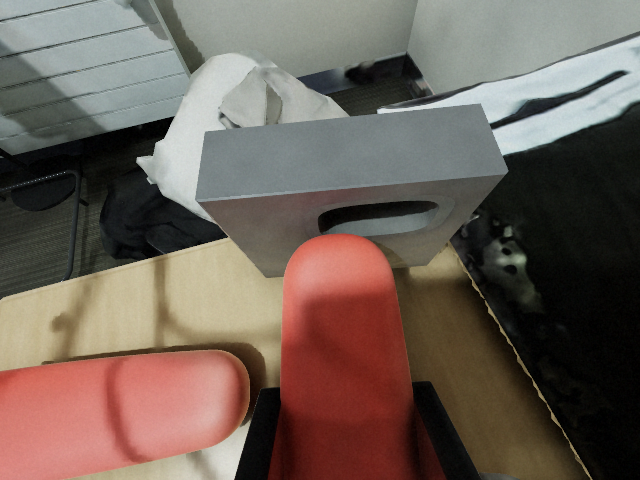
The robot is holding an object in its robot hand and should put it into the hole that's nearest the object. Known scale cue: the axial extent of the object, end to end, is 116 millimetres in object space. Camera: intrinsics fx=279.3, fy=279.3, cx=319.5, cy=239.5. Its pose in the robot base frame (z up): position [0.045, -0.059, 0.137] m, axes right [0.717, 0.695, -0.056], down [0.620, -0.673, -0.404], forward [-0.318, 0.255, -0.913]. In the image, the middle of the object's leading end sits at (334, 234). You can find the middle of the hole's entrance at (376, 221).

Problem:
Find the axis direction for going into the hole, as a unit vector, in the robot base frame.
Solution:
[-0.74, 0.68, 0.00]
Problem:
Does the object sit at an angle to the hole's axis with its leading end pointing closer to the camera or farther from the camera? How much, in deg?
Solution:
18 degrees closer
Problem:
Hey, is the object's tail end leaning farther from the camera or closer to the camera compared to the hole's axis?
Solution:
Farther
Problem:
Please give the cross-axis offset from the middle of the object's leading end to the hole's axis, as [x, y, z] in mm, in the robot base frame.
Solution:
[9.4, 10.3, 0.0]
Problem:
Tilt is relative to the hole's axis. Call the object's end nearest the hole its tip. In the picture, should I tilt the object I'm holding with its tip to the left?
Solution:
Yes
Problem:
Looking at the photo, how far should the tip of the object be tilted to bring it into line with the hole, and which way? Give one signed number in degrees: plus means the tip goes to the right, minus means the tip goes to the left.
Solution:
-3°
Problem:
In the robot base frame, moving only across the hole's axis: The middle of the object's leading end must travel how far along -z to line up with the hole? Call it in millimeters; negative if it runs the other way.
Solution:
0.0
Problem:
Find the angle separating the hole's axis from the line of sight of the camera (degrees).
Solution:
63
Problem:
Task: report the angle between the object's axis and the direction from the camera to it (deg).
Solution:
83
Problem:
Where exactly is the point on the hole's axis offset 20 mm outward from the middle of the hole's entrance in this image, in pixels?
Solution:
(385, 280)
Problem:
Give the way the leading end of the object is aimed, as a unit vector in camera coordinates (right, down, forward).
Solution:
[-0.06, -0.99, 0.11]
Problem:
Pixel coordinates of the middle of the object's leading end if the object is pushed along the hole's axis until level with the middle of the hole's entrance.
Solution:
(333, 224)
